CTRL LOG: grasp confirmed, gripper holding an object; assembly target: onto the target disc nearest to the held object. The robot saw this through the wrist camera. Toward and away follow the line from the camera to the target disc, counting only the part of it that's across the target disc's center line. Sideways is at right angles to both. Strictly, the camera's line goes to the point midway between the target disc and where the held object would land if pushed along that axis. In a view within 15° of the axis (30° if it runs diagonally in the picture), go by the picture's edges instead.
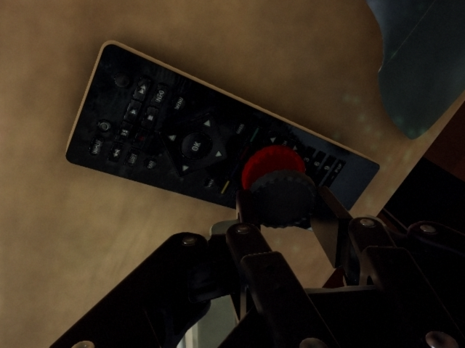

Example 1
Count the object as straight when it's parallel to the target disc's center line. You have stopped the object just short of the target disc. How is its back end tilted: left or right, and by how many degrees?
Left, 15.5°
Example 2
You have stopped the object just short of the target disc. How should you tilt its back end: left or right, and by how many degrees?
Right, 15.5°
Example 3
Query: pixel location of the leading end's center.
(281, 195)
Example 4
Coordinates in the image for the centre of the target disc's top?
(276, 179)
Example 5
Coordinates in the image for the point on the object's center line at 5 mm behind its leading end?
(282, 202)
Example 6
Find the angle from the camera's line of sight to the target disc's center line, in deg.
39.0
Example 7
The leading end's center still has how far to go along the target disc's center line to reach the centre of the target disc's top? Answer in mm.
13.5 mm
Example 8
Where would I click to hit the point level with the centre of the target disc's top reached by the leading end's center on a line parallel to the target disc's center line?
(270, 181)
